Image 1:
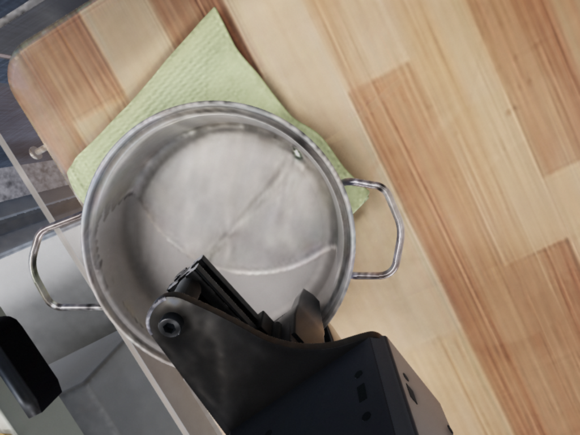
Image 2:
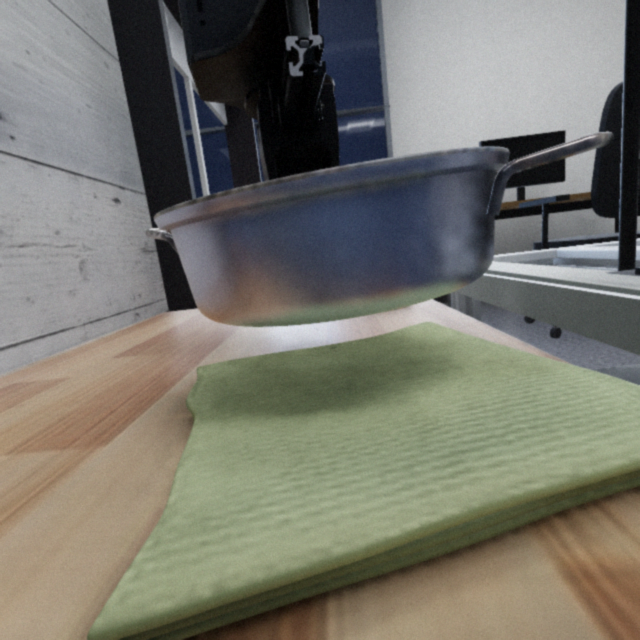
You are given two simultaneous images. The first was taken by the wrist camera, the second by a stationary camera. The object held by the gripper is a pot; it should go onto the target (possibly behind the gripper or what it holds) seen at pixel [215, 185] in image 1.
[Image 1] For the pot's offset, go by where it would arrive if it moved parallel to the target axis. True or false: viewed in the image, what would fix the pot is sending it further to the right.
False
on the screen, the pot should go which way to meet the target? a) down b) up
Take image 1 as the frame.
b
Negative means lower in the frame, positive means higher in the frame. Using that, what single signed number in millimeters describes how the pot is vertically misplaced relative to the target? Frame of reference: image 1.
-14.9 mm
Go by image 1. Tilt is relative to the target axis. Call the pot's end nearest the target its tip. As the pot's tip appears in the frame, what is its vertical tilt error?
Tip tilted down
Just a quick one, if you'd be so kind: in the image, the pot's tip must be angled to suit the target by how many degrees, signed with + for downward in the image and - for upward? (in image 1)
-5°
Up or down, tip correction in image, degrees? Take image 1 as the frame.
Up 5°
